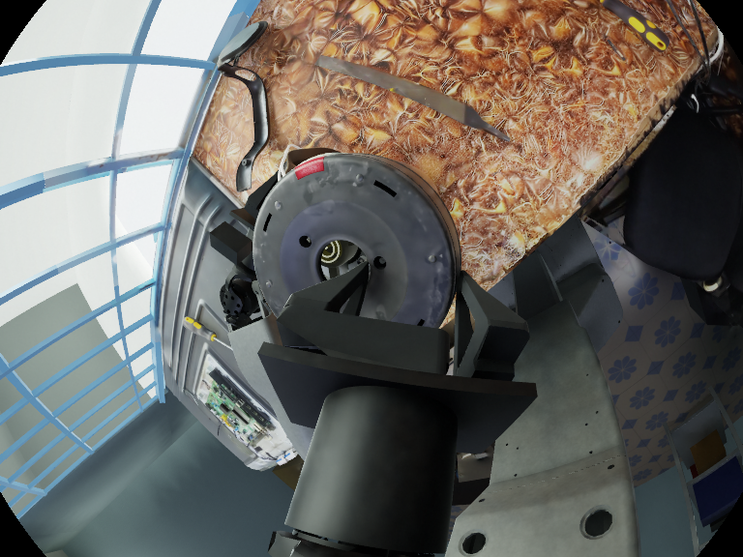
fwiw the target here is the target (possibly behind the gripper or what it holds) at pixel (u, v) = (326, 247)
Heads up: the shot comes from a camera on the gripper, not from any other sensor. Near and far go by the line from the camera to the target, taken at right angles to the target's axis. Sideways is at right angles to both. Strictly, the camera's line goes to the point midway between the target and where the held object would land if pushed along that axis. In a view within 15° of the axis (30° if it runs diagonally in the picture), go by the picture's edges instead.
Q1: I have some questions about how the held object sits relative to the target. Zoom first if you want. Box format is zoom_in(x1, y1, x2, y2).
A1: zoom_in(160, 80, 500, 420)
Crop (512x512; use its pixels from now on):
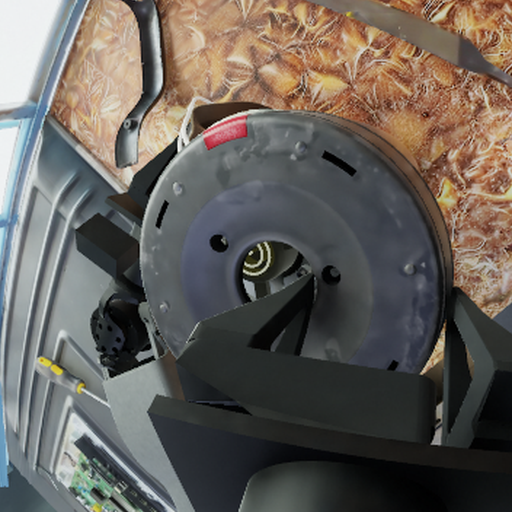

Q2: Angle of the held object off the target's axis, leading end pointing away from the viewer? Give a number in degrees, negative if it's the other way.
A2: 4

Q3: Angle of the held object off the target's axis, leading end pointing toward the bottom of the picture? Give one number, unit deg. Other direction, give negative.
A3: 1

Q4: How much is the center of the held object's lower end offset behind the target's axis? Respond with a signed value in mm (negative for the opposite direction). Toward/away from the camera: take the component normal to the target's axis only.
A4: -23.7

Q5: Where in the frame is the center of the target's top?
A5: (250, 252)

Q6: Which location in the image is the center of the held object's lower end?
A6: (293, 270)

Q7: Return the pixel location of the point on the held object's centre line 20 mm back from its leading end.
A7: (277, 282)

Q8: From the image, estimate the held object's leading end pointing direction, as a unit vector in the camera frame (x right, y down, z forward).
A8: [0.33, -0.34, 0.88]

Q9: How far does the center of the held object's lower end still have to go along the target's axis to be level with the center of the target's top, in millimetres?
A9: 10.2 mm

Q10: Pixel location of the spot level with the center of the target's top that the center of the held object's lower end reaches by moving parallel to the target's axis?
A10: (302, 263)

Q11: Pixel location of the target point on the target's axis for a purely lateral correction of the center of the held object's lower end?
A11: (240, 258)
